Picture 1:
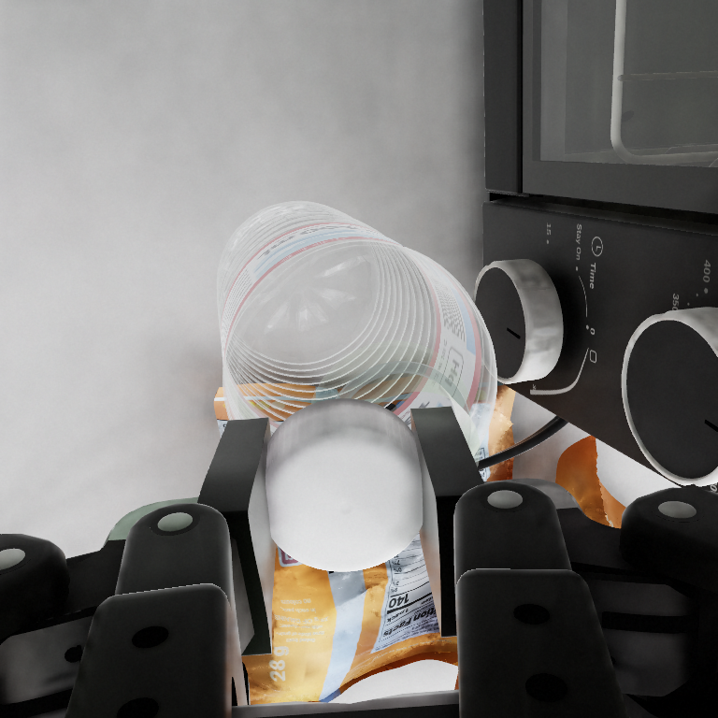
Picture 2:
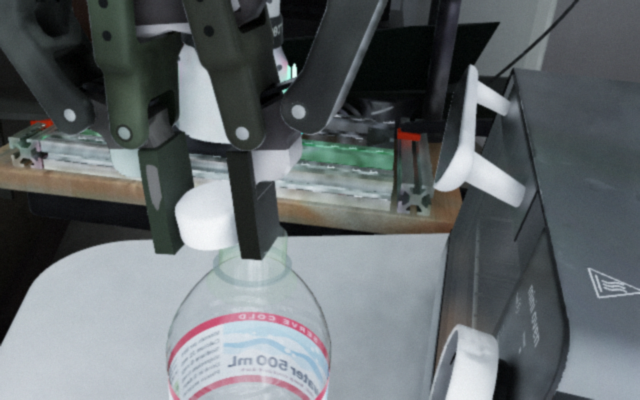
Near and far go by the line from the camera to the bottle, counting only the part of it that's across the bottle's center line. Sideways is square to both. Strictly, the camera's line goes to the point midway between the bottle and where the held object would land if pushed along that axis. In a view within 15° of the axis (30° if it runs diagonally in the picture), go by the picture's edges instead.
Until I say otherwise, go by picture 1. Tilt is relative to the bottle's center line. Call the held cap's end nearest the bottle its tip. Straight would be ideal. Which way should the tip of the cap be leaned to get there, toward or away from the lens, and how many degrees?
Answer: Away from the lens, 5°

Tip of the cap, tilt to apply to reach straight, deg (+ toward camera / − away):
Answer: -5°

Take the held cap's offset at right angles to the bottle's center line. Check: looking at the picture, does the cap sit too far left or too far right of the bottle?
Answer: Too far left

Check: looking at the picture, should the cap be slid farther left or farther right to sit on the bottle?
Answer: Farther right

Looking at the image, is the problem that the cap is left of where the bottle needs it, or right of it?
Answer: It's left of it.

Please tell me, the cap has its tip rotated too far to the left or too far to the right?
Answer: Too far to the right.

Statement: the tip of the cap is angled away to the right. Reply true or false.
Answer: true
